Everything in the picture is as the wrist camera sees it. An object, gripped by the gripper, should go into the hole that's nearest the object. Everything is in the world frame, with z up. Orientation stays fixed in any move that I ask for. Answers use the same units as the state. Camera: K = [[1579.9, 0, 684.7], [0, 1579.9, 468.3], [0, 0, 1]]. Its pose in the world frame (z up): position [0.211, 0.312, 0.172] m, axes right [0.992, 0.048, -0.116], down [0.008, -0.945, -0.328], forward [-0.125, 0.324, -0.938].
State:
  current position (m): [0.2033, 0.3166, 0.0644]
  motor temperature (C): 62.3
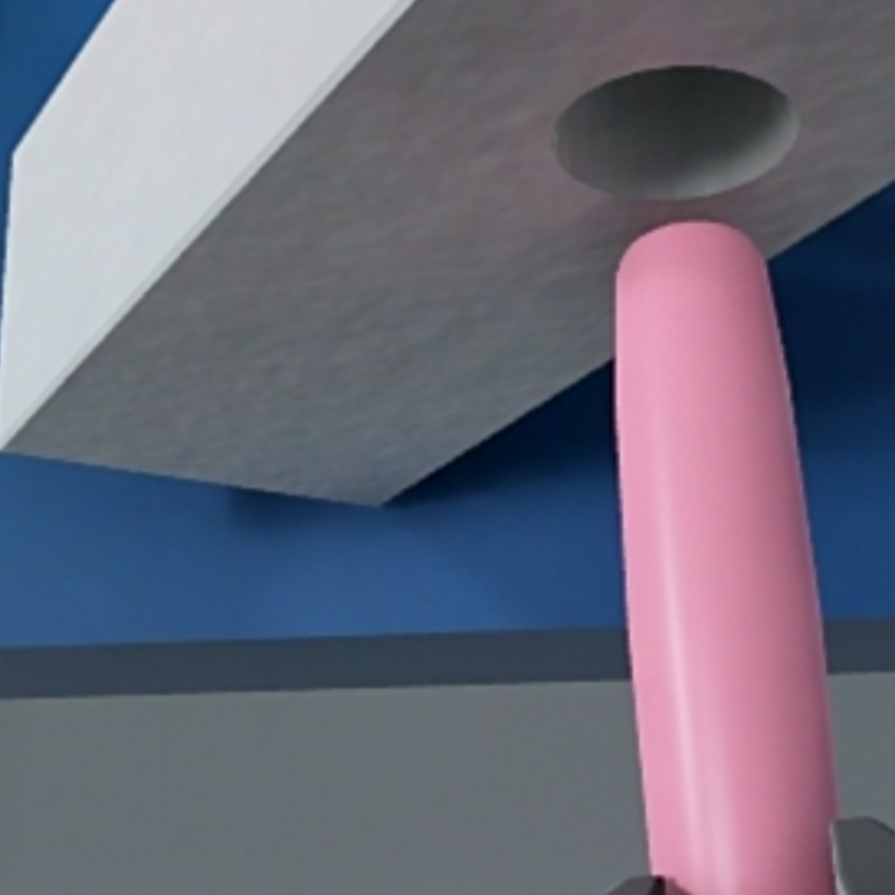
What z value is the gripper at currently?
0.0644 m

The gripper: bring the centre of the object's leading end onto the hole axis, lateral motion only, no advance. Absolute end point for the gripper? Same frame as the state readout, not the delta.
[0.2039, 0.3167, 0.0757]
